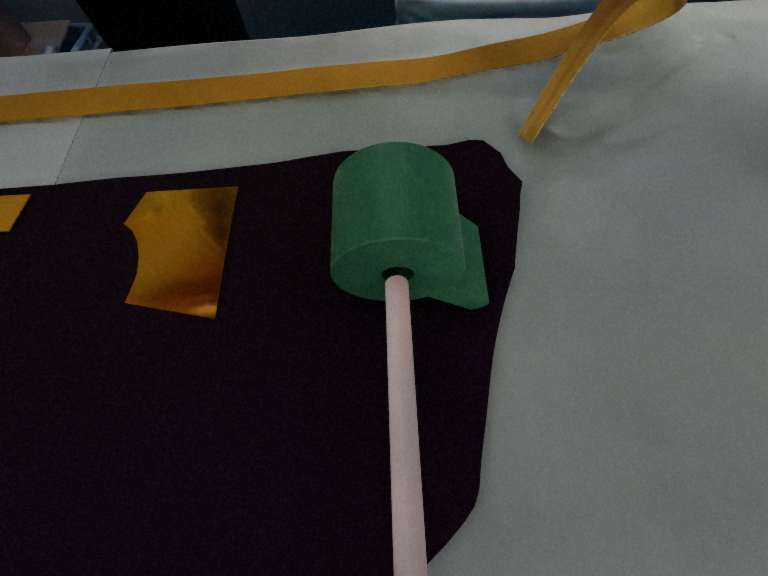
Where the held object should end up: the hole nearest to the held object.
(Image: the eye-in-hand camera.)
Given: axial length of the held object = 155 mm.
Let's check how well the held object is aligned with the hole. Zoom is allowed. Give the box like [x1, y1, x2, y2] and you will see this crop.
[340, 240, 450, 350]
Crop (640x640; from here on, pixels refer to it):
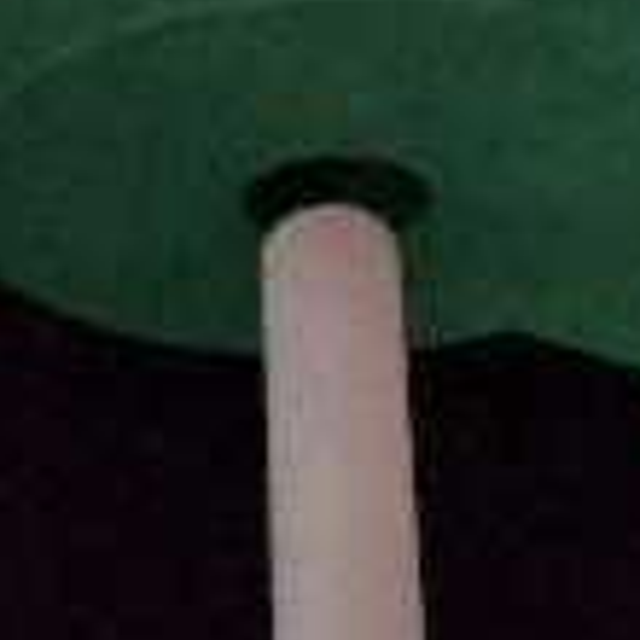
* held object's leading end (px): (329, 236)
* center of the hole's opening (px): (335, 202)
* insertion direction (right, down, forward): [-0.03, -0.90, 0.43]
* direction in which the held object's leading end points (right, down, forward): [-0.02, -0.84, 0.54]
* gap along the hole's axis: 2 mm
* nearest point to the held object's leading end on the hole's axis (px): (336, 234)
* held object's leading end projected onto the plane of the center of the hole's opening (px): (328, 203)
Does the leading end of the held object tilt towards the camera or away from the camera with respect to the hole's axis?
away
